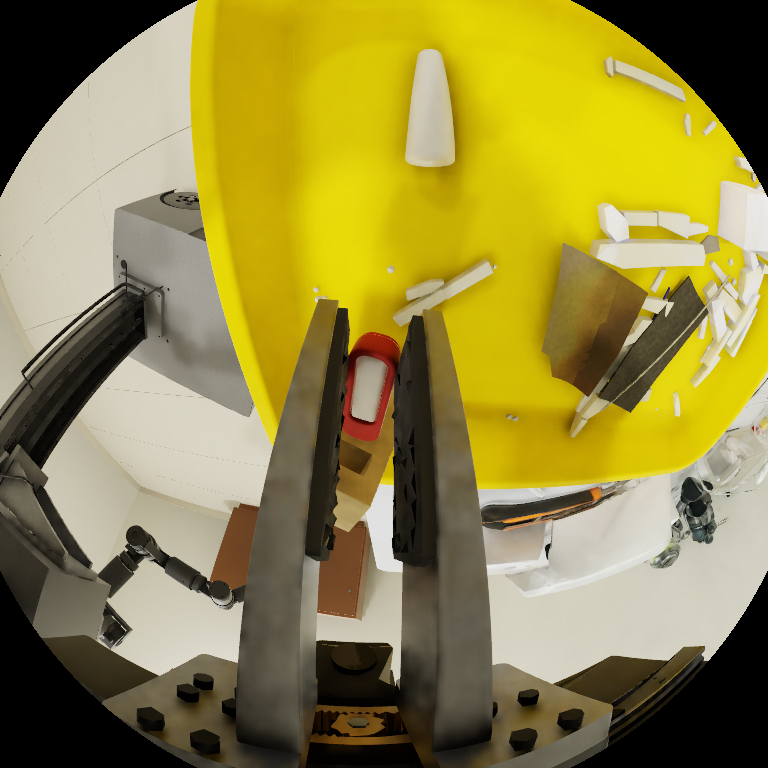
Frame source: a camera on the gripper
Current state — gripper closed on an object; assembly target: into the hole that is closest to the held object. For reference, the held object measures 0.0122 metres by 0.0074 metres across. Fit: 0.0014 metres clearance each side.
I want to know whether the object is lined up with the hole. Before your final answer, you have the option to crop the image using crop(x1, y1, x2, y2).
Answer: crop(300, 330, 490, 520)
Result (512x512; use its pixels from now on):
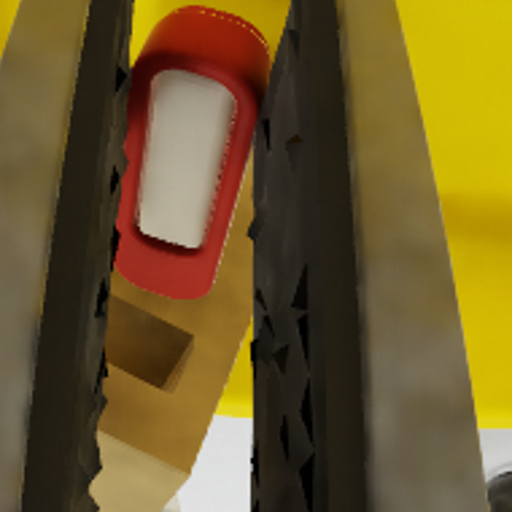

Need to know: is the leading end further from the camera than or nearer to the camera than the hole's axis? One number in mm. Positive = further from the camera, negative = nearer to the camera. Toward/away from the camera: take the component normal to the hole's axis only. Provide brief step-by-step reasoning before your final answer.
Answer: Leading end at [166, 271], hole at [135, 340]
Gap along the axis ≈ 13.6 mm
Pushed straight in, it lands at [137, 328]
Its miss has a component of 11.7 px further from the camera
Scale that way ≈ 6.07 px/mm
Offset = 11.7 / 6.07 = 1.9 mm
Final answer: 1.9

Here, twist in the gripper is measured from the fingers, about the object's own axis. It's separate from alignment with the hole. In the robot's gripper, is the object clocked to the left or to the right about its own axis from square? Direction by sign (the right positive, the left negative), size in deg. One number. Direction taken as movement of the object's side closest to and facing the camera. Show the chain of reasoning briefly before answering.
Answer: Across its leading end, its midline runs from [130, 260] to [202, 282]
Square in the fingers, that would run from [128, 268] to [203, 275]
So it's rolled about 14° to the left
Final answer: -14

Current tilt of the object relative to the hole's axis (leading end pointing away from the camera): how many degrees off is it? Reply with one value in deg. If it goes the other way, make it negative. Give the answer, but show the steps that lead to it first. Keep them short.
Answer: Leading end at [166, 271]
30 mm back along its center line: [197, 101]
If it were straight, that would be at [255, 92]
The difference has a component of 27.9 px nearer to the camera
At about 6.36 px/mm, that's 27.9 / 6.36 = 4.4 mm
Its rear end leans asin(4.4 / 30) = 8° that way, so its leading end points further from the camera
Final answer: 8

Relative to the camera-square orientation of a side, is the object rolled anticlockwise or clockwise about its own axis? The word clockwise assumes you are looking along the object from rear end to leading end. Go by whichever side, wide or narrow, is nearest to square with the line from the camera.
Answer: clockwise

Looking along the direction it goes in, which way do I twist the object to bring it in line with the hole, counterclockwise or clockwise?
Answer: Twist it 6° clockwise.

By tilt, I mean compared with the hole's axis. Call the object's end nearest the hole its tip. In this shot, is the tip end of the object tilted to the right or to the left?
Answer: It's tilted to the right.

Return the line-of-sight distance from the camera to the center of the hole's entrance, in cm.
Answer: 10.7 cm

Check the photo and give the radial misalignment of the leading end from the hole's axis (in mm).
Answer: 2.0
